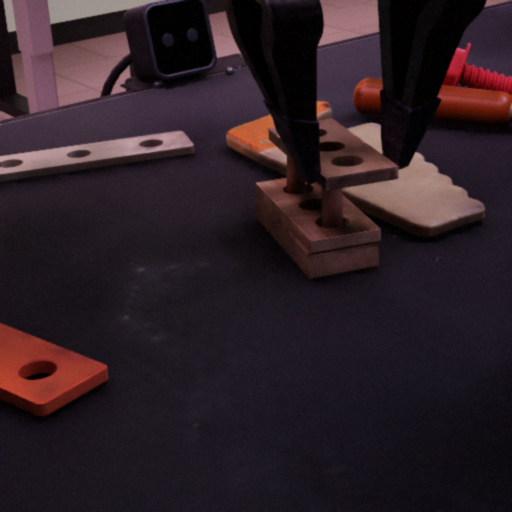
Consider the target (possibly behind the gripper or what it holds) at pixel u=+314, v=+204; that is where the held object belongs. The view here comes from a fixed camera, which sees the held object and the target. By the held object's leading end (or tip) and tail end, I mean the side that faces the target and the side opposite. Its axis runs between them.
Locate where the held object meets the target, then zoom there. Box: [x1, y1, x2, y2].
[200, 50, 450, 300]
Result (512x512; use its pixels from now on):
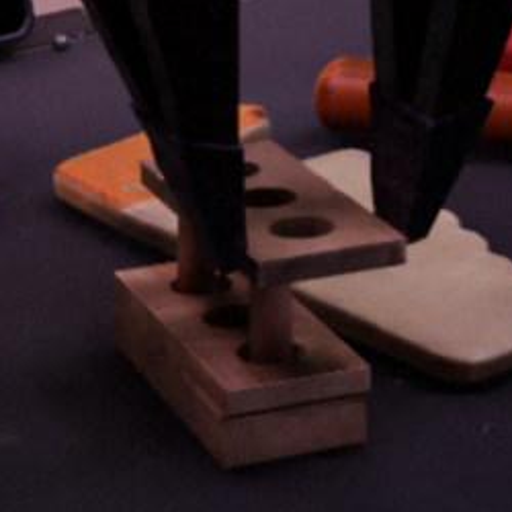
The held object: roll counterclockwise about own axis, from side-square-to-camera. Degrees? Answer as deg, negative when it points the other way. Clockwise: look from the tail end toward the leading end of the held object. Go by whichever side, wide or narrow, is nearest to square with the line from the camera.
20
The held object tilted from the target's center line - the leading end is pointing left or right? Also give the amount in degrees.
0°
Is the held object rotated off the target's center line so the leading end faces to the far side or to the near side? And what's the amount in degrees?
1° to the near side
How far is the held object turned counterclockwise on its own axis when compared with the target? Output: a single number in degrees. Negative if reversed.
-1
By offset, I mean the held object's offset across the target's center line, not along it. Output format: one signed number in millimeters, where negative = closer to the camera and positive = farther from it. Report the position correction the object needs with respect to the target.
6
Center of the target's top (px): (234,315)
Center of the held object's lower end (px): (265,221)
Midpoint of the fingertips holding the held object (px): (302,247)
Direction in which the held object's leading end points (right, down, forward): [0.06, 0.92, 0.39]
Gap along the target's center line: 22 mm
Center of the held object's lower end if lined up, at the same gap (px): (230,212)
